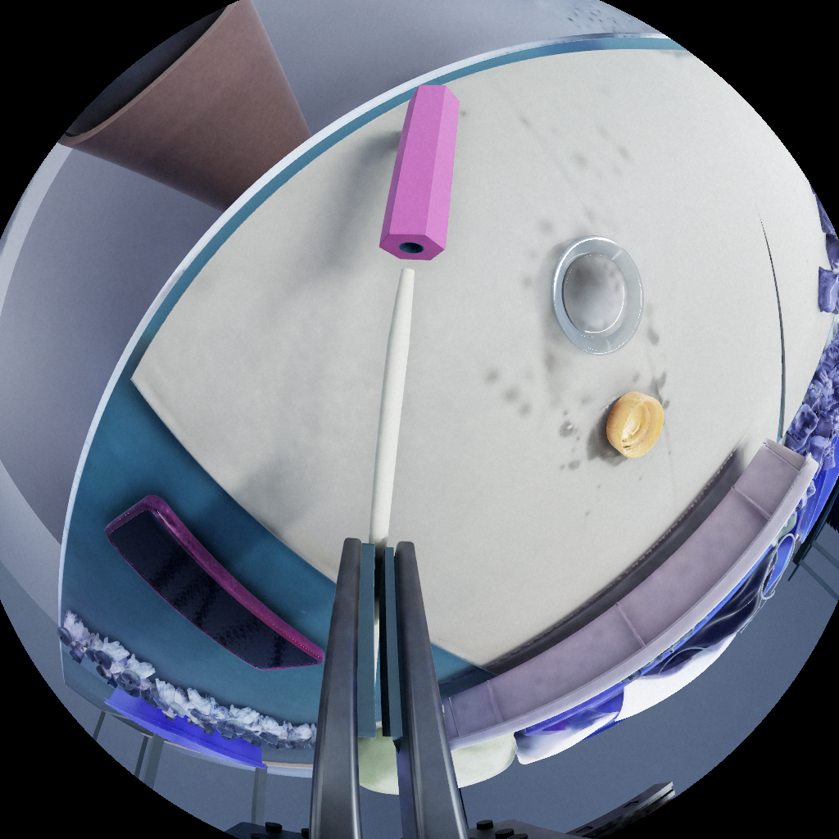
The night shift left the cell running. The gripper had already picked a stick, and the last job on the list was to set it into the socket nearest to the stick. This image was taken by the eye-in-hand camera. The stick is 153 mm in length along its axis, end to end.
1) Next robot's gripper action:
It's lined up and straight, so slide it straight in.

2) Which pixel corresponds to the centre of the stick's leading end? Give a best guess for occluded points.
[407, 269]

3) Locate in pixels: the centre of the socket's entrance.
[411, 247]

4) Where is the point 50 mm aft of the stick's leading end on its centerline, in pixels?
[383, 480]

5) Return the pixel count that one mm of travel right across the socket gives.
4.2

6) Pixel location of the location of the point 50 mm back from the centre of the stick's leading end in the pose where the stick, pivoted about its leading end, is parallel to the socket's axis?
[384, 482]

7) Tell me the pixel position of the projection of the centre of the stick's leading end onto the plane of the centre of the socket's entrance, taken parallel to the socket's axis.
[410, 248]
